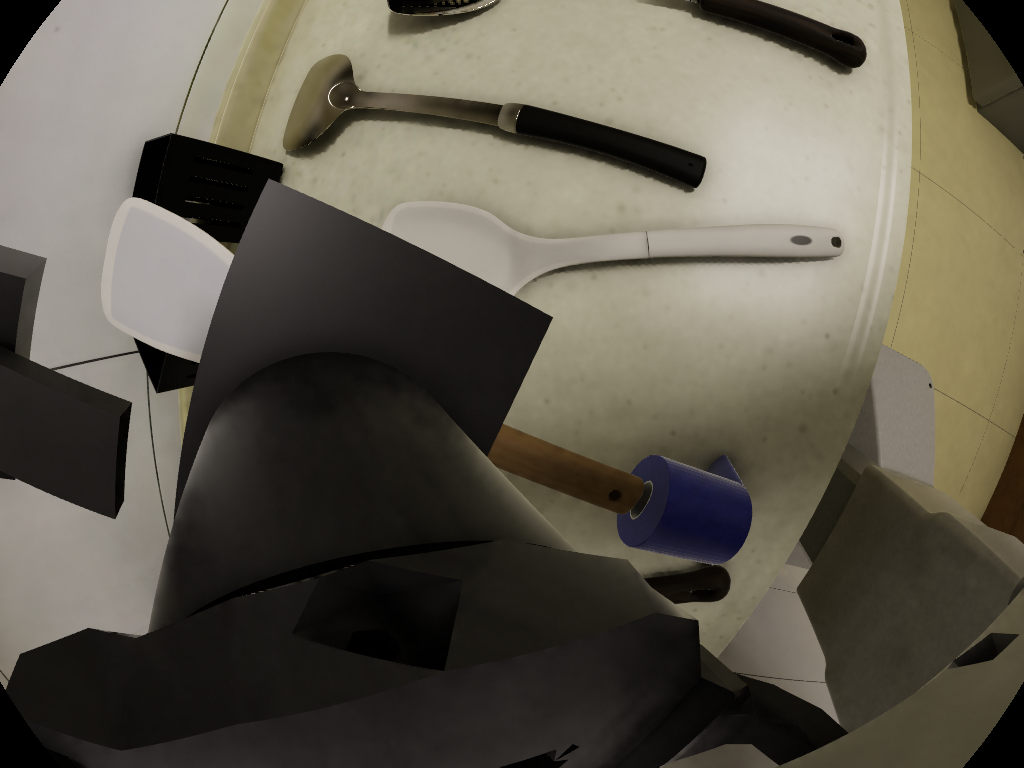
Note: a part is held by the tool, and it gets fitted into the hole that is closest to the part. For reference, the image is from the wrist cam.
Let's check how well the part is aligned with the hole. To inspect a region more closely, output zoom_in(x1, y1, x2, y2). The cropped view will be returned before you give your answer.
zoom_in(490, 390, 710, 610)
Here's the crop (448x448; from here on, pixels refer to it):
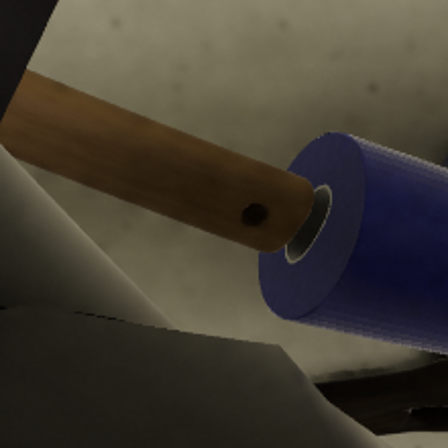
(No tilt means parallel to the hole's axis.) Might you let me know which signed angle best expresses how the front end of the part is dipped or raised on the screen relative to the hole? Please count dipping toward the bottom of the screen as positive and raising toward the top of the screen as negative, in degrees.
+3°
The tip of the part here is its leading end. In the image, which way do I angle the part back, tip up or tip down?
Tip up
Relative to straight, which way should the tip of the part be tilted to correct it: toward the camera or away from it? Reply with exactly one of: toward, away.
toward
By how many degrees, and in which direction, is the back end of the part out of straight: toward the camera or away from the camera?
4°, toward the camera
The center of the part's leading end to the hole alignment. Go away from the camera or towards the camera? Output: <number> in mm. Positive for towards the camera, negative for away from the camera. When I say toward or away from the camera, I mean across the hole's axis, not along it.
-18.6
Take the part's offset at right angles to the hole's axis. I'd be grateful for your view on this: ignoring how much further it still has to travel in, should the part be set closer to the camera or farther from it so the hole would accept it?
farther
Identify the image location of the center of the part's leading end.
(298, 221)
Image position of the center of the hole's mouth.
(307, 224)
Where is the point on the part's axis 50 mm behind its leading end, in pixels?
(115, 152)
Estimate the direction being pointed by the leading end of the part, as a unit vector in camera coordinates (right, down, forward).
[0.90, 0.40, 0.19]
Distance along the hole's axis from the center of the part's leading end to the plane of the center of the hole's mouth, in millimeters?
13.2 mm
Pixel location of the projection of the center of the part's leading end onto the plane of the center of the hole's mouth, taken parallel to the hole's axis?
(343, 233)
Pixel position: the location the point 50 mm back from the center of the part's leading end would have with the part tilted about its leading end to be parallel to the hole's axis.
(106, 161)
